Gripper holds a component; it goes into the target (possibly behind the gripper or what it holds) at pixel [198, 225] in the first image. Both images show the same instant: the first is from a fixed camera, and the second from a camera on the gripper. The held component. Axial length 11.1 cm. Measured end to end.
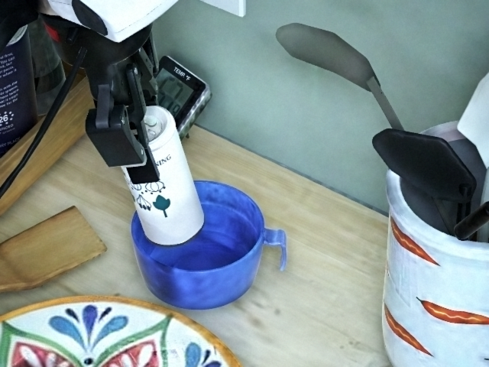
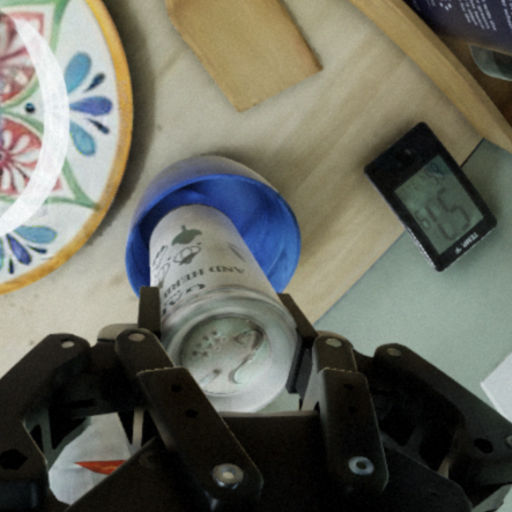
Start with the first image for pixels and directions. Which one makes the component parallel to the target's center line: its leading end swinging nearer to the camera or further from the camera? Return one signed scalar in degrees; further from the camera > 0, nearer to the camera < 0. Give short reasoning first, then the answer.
Leading end at (174, 224)
50 mm back along its center line: (160, 181)
If it were straight, that would be at (172, 178)
The difference has a component of 1.7 px nearer to the camera
At about 0.87 px/mm, that's 1.7 / 0.87 = 2.0 mm
Its back end leans asin(2.0 / 50) = 2° that way, so its leading end points further from the camera
Final answer: -2
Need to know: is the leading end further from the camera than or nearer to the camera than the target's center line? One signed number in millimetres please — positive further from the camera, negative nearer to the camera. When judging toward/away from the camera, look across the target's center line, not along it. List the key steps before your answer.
The first image: leading end at (174, 224), target at (198, 225)
The second image: leading end at (195, 247), target at (215, 259)
Let g be the gap along the axis, d the offset away from the first image's camera, and s the offset to the right in the first image
s ≈ -18.8 mm
In the first image it looks 1.2 mm out along the axis: 0.72 g + 0.69 d + 0.01 s = 1.2
In the second image it looks -8.8 mm across the axis (right is positive): 0.96 d - 0.28 s = -8.8
Solving: g = 16.0 mm, d = -14.7 mm
Final answer: -14.7
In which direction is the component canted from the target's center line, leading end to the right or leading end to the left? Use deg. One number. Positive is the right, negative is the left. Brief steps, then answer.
Leading end at (174, 224)
50 mm back along its center line: (160, 181)
If it were straight, that would be at (172, 178)
The difference has a component of 12.1 px to the left
At about 1.28 px/mm, that's 12.1 / 1.28 = 9.5 mm
Its back end leans asin(9.5 / 50) = 11° that way, so its leading end points to the right
Final answer: +11
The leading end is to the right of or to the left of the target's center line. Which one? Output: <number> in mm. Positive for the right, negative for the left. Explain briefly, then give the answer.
Leading end at (174, 224), target at (198, 225)
Gap along the axis ≈ 15.9 mm
Pushed straight in, it lands at (175, 238)
Its miss has a component of 23.3 px to the left
Scale that way ≈ 1.24 px/mm
Offset = 23.3 / 1.24 = 18.8 mm
Final answer: -18.8
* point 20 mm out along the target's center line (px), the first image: (197, 207)
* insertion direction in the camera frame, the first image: [0.01, 0.73, 0.68]
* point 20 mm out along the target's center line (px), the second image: (222, 278)
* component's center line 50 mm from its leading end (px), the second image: (205, 286)
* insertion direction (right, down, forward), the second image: [-0.06, -0.53, 0.84]
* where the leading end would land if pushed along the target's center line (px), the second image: (191, 233)
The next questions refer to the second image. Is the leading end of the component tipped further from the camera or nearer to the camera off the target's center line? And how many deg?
further, 11°
